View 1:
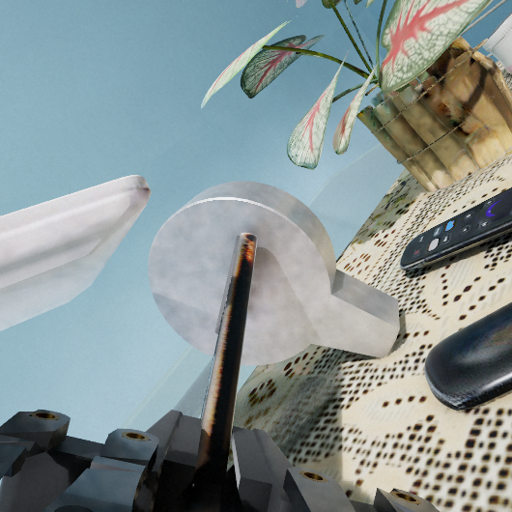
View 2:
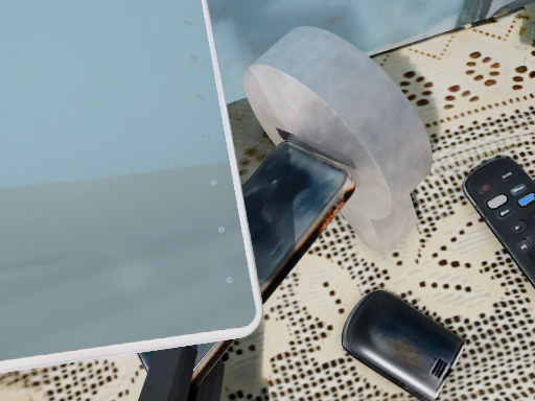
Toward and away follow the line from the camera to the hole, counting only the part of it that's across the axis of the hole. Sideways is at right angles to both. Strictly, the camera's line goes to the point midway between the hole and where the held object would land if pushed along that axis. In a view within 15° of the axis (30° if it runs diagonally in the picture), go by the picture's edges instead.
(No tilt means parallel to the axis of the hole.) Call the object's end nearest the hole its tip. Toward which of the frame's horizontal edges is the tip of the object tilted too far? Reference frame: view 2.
Toward the top edge
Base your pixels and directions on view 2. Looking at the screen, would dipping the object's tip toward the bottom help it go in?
Yes
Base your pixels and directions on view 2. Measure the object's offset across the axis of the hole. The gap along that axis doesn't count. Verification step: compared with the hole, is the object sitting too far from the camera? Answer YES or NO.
NO
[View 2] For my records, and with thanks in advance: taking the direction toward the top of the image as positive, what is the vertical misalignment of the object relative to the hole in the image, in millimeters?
-7.9 mm
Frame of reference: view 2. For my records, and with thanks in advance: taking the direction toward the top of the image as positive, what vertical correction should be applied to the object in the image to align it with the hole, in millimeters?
+7.9 mm
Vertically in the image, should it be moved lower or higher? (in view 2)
Higher
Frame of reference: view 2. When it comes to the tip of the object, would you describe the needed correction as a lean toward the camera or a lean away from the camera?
Away
